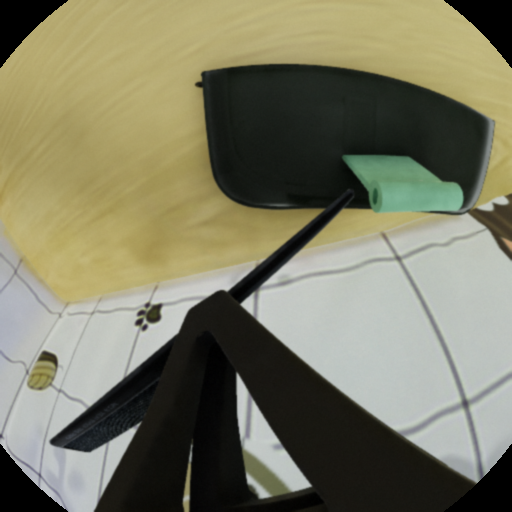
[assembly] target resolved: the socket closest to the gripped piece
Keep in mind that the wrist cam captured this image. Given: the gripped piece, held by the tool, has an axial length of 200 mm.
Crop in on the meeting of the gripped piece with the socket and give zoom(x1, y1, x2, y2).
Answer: zoom(280, 150, 400, 270)
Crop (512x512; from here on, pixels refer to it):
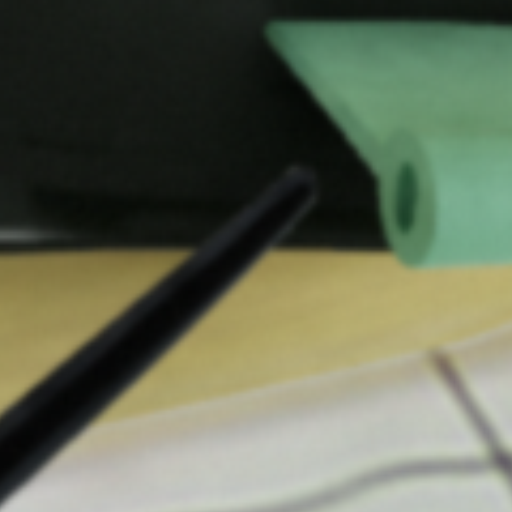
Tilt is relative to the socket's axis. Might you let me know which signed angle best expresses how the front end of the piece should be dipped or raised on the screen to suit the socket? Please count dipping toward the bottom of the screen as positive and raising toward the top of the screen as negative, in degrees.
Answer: +29°
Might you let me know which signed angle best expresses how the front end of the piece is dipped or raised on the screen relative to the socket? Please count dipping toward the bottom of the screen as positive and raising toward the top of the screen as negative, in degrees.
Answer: -29°
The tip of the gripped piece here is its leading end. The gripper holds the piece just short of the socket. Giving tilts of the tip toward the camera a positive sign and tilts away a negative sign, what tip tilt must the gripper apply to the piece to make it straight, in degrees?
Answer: +26°
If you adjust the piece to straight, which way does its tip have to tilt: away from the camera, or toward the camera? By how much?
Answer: Toward the camera, 26 degrees
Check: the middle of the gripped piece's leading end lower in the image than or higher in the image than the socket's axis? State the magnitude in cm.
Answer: 0.21 cm higher
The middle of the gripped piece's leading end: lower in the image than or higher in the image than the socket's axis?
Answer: higher
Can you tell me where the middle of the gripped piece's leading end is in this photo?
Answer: (311,178)
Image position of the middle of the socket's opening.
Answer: (406,198)
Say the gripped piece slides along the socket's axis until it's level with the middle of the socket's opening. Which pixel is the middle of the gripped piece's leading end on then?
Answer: (398,175)
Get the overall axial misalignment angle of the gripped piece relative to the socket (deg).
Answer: 38
